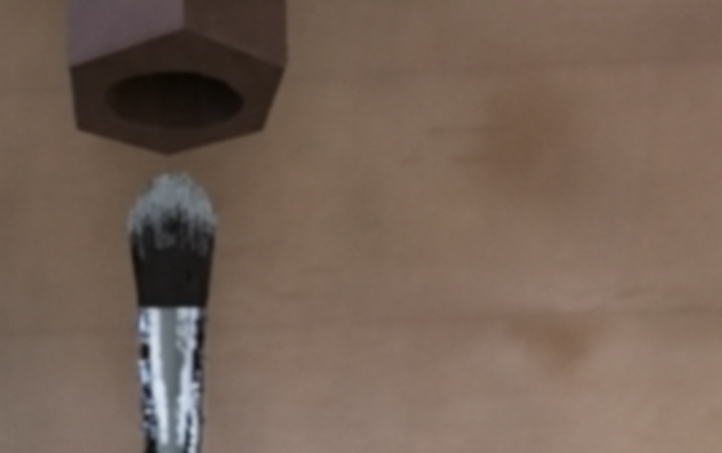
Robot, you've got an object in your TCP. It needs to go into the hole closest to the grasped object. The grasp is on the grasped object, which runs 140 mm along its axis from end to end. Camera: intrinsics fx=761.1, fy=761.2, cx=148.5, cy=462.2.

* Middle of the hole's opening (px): (174, 101)
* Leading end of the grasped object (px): (170, 171)
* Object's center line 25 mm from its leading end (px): (171, 389)
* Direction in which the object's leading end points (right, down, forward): [-0.01, -0.97, -0.23]
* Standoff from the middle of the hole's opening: 8.3 mm
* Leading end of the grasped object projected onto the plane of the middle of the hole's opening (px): (169, 101)
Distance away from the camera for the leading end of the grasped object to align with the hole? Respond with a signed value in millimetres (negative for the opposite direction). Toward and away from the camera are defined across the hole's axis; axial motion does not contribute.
0.0
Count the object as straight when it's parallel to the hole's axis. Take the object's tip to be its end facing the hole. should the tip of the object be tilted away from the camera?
yes
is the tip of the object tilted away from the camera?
no
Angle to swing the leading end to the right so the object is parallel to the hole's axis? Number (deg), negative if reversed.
-1
